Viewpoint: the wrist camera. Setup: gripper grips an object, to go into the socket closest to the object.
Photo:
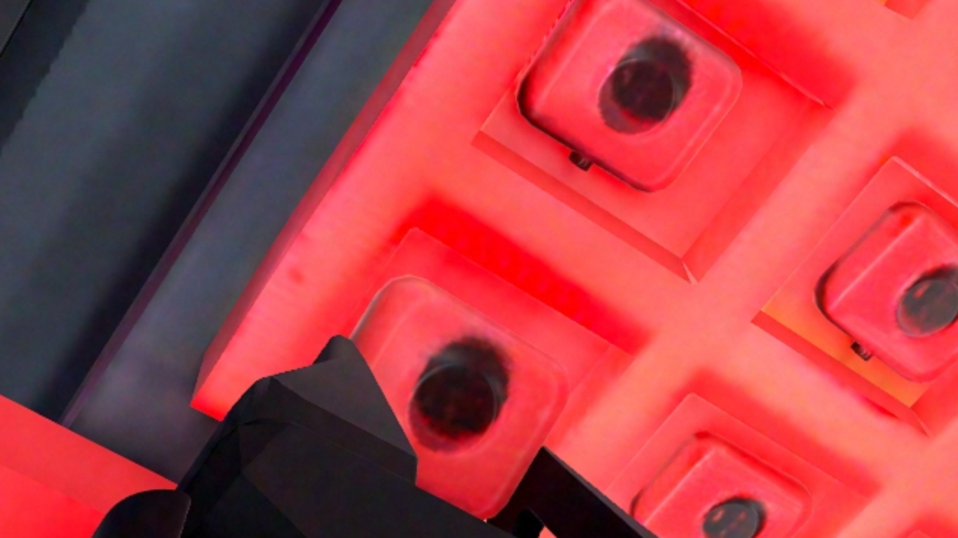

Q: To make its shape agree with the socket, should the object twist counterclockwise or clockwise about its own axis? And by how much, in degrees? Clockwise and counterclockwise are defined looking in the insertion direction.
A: Counterclockwise, 1 deg
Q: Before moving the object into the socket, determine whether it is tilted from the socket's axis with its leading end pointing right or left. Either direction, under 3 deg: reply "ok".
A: Left
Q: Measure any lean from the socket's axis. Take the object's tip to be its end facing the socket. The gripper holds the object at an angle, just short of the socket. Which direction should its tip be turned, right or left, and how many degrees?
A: Right, 12 degrees
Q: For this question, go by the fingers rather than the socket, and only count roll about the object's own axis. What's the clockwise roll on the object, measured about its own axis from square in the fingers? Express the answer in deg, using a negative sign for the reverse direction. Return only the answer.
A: +1
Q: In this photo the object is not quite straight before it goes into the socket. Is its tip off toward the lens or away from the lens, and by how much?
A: Away from the lens, 16°
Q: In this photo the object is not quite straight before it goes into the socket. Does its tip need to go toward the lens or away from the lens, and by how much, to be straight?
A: Toward the lens, 16°
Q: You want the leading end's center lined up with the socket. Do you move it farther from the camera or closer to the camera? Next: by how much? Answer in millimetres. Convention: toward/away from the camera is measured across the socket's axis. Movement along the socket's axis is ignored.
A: Farther, 19.6 mm
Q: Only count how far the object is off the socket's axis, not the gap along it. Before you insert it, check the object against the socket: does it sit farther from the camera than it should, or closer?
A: Closer
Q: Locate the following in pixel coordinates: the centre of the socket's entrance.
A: (468, 372)
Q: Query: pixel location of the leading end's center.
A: (438, 394)
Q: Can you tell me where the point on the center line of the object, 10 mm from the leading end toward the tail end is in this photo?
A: (450, 409)
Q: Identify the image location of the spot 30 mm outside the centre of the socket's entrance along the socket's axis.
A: (477, 448)
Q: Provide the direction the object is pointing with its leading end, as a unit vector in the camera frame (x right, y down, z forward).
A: [-0.25, -0.13, 0.96]
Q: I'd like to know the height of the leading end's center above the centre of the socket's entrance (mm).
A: 39.3 mm
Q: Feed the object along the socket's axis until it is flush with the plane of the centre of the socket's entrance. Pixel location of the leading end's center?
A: (431, 299)
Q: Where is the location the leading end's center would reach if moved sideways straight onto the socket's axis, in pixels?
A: (481, 476)
